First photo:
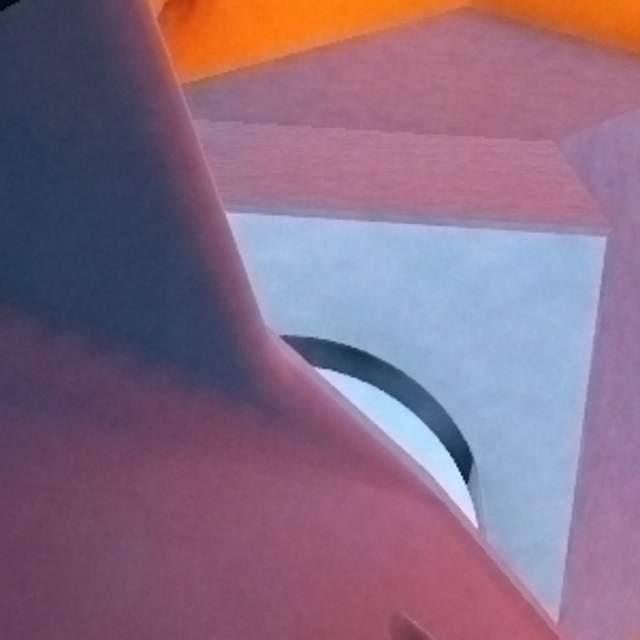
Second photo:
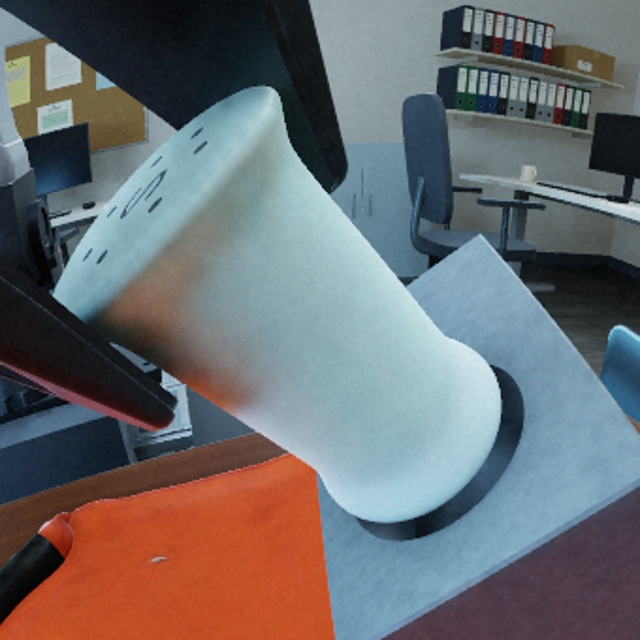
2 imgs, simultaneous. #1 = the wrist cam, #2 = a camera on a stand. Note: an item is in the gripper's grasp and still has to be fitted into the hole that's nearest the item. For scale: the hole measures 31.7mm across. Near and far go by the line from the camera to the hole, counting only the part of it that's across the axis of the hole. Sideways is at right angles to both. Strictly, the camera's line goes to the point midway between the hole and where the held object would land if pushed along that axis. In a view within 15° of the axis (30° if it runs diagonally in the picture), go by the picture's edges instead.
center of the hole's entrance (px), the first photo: [287, 524]
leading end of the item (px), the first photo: [289, 551]
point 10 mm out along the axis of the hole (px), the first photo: [277, 581]
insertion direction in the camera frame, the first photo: [0.06, -0.32, 0.94]
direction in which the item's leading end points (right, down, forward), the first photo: [0.12, -0.12, 0.98]
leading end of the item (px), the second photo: [408, 428]
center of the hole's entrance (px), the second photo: [429, 444]
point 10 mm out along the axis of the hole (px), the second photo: [387, 406]
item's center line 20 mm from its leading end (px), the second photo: [325, 353]
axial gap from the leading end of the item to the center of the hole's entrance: 4.5 mm
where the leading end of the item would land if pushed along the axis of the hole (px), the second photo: [426, 445]
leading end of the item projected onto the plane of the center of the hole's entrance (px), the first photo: [293, 527]
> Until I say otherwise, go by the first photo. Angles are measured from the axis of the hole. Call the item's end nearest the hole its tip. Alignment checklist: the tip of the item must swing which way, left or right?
left
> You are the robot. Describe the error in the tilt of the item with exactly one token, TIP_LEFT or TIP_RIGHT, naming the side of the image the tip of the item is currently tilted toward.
TIP_RIGHT
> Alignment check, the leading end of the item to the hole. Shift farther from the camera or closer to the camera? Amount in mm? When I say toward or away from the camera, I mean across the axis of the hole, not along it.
0.2 mm closer
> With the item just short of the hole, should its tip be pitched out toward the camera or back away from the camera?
Out toward the camera
